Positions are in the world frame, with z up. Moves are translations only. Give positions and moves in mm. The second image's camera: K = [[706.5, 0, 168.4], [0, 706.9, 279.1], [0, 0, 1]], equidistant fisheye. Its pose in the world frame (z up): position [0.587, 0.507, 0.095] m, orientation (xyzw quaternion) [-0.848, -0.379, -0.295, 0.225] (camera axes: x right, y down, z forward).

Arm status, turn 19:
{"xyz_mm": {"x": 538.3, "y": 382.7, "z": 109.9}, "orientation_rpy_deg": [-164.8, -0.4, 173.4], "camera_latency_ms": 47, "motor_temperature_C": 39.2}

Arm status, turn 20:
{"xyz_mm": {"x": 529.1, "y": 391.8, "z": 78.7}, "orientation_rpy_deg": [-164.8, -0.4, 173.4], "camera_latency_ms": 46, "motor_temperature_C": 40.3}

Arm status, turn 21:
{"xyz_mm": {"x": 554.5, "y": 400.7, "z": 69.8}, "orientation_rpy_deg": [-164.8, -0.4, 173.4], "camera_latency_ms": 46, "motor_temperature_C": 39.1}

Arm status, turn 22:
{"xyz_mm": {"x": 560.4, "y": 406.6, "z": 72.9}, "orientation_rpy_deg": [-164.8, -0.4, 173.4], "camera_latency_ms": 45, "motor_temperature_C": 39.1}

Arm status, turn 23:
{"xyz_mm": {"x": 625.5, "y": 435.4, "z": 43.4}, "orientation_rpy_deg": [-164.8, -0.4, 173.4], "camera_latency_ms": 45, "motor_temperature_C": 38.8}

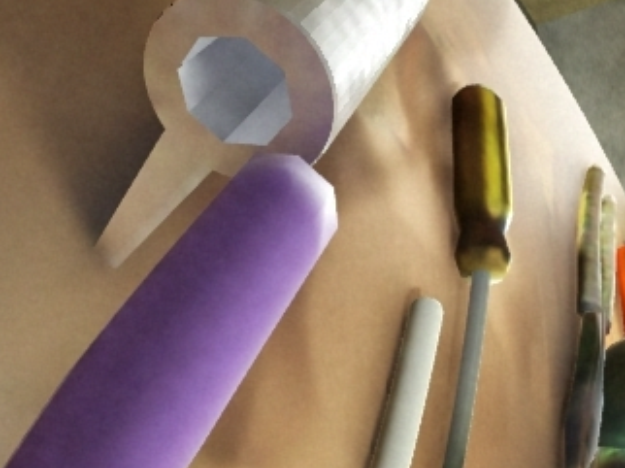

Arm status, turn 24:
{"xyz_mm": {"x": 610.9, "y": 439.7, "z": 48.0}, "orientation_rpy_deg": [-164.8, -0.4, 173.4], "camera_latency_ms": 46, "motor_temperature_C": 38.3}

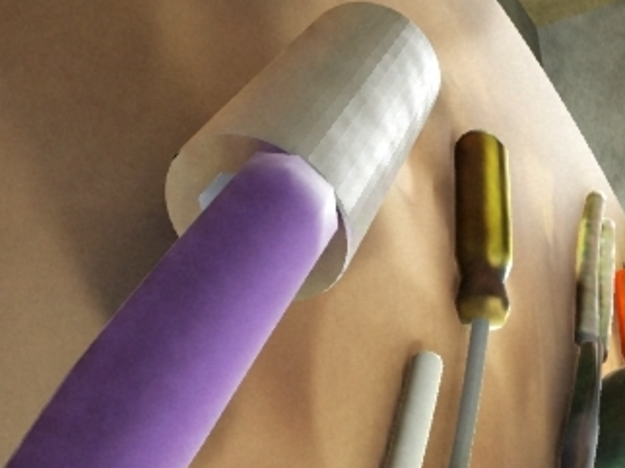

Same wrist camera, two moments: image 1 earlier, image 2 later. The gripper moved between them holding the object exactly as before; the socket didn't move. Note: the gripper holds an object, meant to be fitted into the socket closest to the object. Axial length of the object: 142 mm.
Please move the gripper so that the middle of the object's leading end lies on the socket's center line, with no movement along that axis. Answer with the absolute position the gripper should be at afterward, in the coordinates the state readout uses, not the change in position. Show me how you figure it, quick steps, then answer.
Now at {"x": 610.9, "y": 439.7, "z": 48.0}
Move by {"x": 2.4, "y": 0.0, "z": -7.4}
x: 610.9 + 2.4 = 613.3
y: 439.7 + 0.0 = 439.7
z: 48.0 - 7.4 = 40.6
=> {"x": 613.3, "y": 439.7, "z": 40.6}
